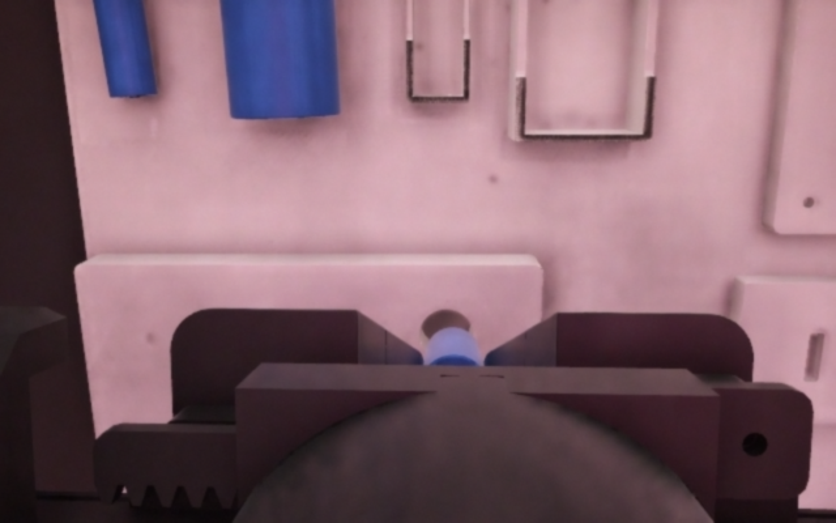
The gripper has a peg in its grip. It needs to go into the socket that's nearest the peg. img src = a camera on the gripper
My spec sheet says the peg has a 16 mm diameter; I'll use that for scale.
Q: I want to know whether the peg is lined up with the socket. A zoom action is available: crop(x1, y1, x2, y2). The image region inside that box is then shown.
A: crop(380, 260, 530, 410)
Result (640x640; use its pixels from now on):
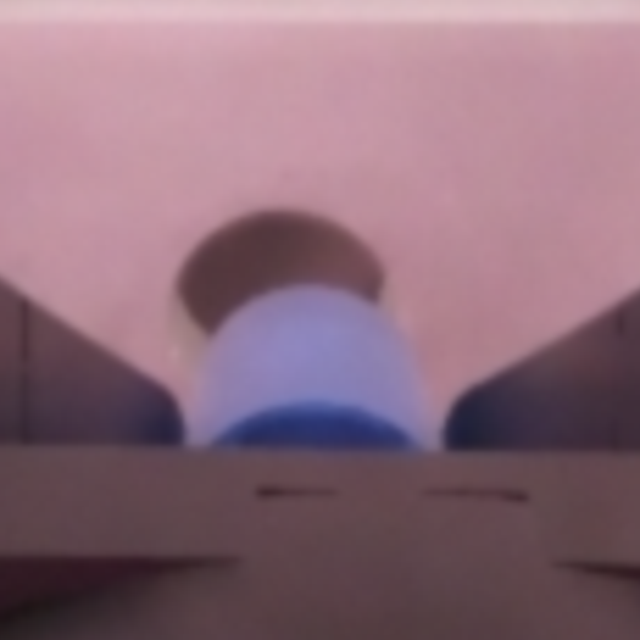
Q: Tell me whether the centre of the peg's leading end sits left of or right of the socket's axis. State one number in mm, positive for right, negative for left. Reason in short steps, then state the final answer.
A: Leading end at (309, 398), socket at (281, 319)
Gap along the axis ≈ 19.9 mm
Pushed straight in, it lands at (304, 300)
Its miss has a component of 23.5 px right
Scale that way ≈ 13.19 px/mm
Offset = 23.5 / 13.19 = 1.8 mm
Answer: +1.8
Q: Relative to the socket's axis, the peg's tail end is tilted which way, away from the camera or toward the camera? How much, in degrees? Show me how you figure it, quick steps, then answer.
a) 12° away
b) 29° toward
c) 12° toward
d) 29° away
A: Leading end at (309, 398)
10 mm back along its center line: (310, 423)
If it were straight, that would be at (312, 455)
The difference has a component of 30.4 px toward the camera
At about 14.14 px/mm, that's 30.4 / 14.14 = 2.1 mm
Its tail end leans asin(2.1 / 10) = 12° that way, so its leading end points away from the camera
Answer: c
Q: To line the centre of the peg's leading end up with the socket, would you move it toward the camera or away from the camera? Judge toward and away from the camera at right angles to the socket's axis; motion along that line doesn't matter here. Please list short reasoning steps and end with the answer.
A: Leading end at (309, 398), socket at (281, 319)
Gap along the axis ≈ 19.9 mm
Pushed straight in, it lands at (304, 300)
Its miss has a component of 18.2 px toward the camera
Scale that way ≈ 12.44 px/mm
Offset = 18.2 / 12.44 = 1.5 mm
Answer: Away
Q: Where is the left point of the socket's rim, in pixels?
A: (167, 324)
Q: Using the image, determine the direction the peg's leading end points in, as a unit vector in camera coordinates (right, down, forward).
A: [0.04, -0.03, 1.00]
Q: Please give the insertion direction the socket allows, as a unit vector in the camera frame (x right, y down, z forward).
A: [0.03, -0.25, 0.97]
